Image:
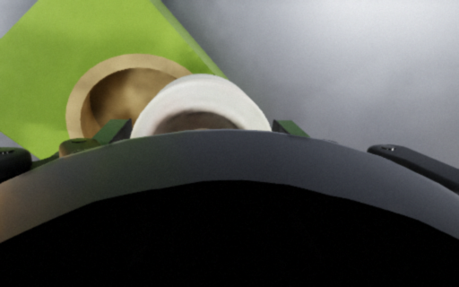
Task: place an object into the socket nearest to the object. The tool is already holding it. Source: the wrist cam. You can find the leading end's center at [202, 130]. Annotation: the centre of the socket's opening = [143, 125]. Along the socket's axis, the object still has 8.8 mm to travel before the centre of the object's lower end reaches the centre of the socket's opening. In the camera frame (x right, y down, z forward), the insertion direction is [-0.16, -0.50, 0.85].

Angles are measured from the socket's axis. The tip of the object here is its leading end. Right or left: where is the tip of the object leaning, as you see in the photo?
right
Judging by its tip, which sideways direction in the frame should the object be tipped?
Left
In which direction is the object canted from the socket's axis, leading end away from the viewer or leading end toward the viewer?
away
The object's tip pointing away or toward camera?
away
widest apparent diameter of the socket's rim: 123 px
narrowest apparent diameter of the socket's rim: 106 px
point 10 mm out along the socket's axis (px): [142, 134]
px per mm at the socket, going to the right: 2.0
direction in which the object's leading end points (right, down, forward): [-0.08, -0.25, 0.96]
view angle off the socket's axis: 27 deg
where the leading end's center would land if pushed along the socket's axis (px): [200, 122]
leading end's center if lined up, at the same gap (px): [142, 133]
